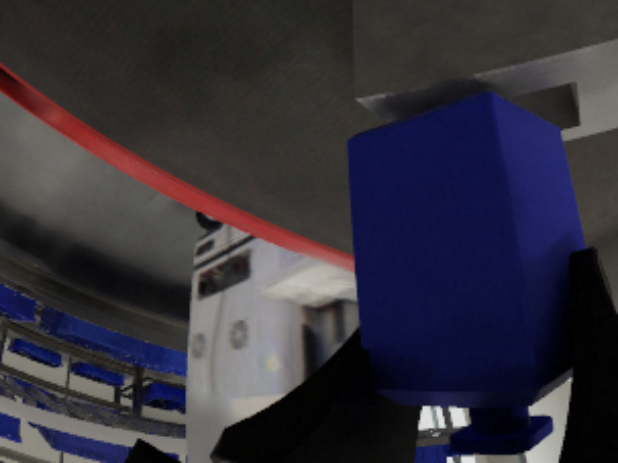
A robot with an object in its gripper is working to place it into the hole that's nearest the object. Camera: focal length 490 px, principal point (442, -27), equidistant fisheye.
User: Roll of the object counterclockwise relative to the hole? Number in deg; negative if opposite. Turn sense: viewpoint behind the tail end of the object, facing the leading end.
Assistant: 18
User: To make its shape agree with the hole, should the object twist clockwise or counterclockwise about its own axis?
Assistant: Clockwise
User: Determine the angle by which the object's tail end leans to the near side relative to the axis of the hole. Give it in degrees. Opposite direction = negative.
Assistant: 1
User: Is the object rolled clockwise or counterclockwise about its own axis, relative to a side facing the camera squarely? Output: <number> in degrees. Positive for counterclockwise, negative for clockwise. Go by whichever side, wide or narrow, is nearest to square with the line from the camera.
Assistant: 30
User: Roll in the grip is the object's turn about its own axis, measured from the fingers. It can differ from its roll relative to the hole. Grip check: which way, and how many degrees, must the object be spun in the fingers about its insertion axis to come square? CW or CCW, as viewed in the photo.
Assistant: CW 9°
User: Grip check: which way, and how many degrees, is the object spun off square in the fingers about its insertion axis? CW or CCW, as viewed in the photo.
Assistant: CCW 9°
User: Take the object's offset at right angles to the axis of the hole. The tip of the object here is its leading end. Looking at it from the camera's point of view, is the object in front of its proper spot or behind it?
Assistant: front
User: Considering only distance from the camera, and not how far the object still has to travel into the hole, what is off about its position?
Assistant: It is too close to the camera
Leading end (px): (458, 130)
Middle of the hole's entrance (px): (507, 123)
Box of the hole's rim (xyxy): [414, 81, 580, 152]
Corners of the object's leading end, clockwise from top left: (347, 134), (488, 84), (557, 122), (438, 160)
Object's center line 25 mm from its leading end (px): (470, 214)
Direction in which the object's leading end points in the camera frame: [-0.12, -0.79, 0.60]
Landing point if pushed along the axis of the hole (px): (456, 113)
